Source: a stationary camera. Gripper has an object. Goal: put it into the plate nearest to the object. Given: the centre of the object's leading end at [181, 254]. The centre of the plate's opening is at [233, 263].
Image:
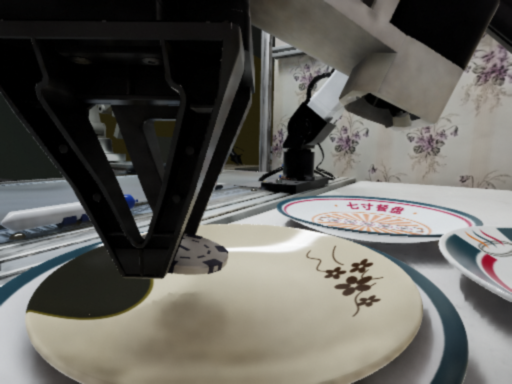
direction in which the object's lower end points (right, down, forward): [-0.20, 0.97, 0.13]
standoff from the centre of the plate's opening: 9.2 mm

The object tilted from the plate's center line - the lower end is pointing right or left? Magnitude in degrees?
11 deg left

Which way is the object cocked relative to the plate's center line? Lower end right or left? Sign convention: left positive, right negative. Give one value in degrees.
11

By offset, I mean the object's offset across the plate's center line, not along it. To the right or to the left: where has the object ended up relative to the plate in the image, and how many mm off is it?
To the left, 22.7 mm

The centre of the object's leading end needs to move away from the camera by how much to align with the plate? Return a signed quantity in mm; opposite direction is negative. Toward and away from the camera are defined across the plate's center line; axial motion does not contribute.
10.5
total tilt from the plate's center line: 11 deg
